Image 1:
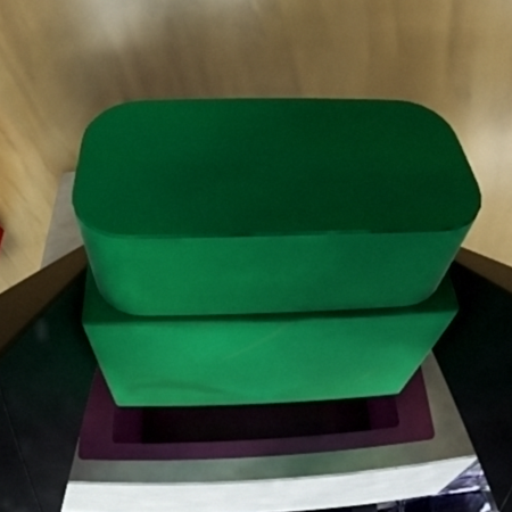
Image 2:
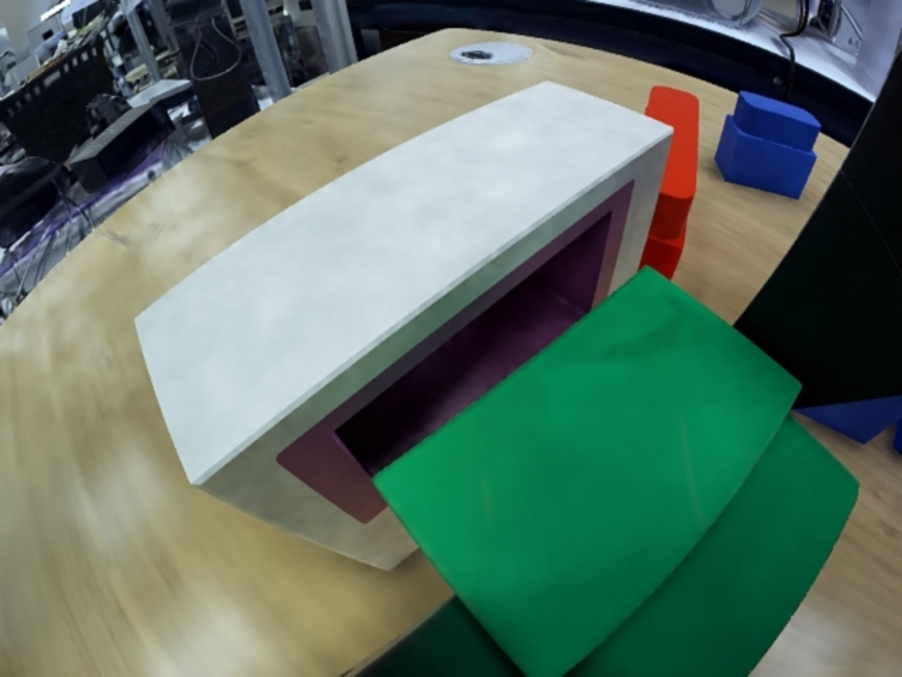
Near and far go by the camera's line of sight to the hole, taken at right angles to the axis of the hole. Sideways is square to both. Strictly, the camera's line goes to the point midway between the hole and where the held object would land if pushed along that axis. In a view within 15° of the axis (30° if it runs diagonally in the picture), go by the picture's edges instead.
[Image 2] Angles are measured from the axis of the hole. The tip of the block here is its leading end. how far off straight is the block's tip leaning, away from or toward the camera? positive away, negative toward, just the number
+4°
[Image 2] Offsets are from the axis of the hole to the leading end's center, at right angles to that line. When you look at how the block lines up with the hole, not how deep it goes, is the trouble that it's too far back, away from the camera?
Yes
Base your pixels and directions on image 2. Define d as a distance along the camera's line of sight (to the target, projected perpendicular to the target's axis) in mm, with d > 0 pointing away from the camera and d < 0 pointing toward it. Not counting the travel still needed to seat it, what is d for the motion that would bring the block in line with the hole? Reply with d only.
-2.7
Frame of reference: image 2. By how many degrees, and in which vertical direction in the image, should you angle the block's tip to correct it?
4° down
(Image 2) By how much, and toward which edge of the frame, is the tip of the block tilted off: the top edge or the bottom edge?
4° toward the top edge
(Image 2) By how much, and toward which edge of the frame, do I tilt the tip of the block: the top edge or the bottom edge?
4° toward the bottom edge
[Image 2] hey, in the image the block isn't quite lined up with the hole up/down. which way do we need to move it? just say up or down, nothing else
up
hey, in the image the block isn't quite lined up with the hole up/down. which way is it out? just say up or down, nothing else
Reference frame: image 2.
down
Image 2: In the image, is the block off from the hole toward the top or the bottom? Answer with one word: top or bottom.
bottom
